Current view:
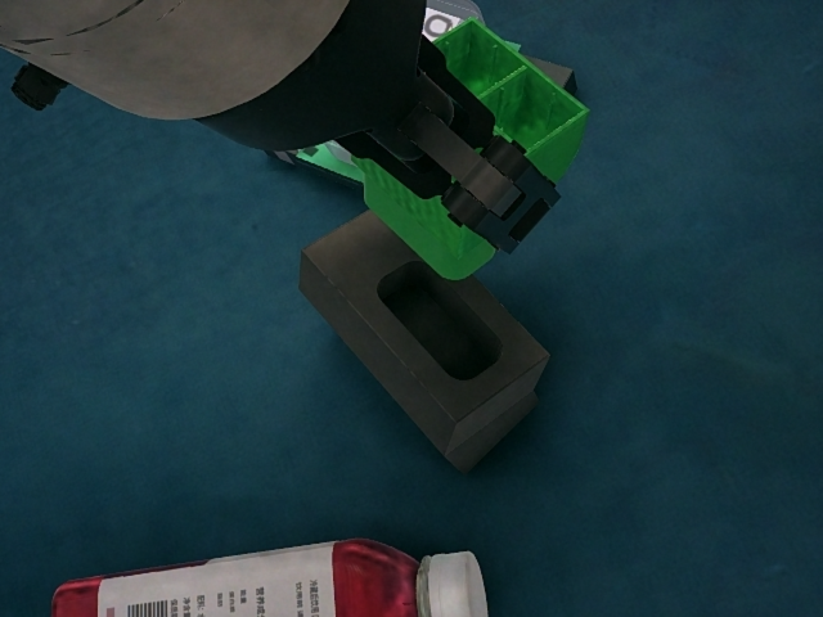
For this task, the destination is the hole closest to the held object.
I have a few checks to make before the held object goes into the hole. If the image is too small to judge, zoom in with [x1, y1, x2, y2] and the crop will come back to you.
[230, 80, 600, 450]
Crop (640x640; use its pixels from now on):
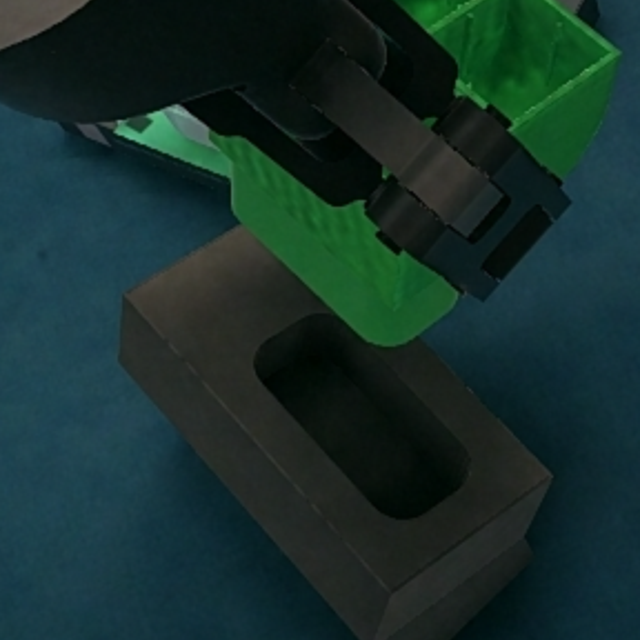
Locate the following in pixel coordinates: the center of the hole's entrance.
(361, 413)
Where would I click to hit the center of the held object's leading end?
(343, 246)
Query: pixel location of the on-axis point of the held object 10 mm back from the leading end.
(345, 220)
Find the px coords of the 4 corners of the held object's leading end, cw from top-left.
(216, 199), (304, 140), (473, 293), (384, 360)
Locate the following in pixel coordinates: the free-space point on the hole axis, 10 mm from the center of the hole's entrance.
(367, 391)
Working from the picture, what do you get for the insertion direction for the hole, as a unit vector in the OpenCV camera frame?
[-0.12, 0.52, 0.85]
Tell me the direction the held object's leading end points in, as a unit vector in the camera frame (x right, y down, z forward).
[-0.03, 0.51, 0.86]
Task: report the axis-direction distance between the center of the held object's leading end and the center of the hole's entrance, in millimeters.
37.1 mm
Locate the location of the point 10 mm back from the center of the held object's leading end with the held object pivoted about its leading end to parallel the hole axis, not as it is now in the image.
(349, 220)
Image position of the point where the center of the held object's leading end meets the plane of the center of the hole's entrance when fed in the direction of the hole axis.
(322, 333)
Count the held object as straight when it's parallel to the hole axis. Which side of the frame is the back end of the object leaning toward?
Left
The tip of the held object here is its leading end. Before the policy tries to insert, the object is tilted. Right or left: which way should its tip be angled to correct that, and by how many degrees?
Left, 5 degrees
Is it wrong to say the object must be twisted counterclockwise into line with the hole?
Yes
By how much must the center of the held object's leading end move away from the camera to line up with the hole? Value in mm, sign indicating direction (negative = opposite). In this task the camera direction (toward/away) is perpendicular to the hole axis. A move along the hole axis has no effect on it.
-20.1
